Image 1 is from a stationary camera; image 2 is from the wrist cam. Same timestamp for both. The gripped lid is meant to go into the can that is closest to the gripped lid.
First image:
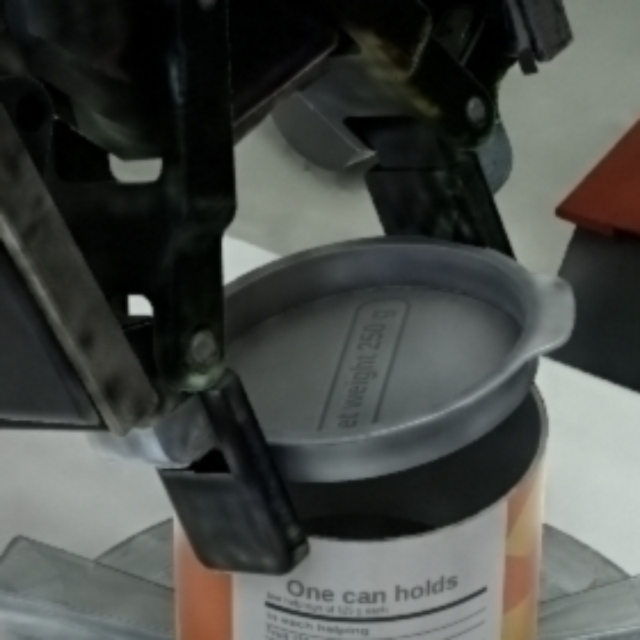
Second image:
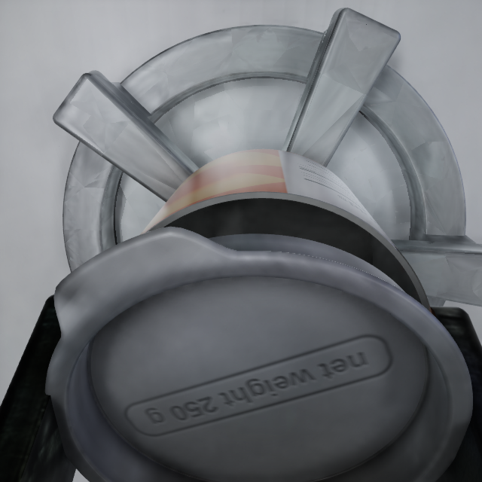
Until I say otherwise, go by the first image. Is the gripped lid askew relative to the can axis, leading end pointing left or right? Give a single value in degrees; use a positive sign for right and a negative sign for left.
+11

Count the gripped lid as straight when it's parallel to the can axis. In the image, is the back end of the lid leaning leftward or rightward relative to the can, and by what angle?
Leftward, 11°

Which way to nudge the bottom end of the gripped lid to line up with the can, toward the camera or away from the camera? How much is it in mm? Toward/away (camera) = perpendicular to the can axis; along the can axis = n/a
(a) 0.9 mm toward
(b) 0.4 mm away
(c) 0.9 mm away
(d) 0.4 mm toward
a

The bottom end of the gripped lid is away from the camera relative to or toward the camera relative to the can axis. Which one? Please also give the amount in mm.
0.9 mm away

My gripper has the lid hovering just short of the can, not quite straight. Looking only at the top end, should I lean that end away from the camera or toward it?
Toward the camera.
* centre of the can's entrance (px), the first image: (361, 421)
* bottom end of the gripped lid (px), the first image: (364, 381)
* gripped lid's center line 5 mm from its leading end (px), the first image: (358, 356)
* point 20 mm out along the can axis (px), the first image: (362, 329)
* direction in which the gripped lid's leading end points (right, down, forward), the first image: [0.13, 0.85, 0.52]
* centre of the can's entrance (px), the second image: (261, 357)
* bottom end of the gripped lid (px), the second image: (255, 383)
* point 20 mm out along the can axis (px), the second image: (261, 429)
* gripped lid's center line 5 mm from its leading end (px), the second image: (255, 406)
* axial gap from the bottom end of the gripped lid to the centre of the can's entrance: 8.1 mm
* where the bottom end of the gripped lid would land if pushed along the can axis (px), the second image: (256, 357)
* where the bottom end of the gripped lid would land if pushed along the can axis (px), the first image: (363, 418)

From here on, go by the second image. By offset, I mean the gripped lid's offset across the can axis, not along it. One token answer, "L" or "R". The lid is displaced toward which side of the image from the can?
L
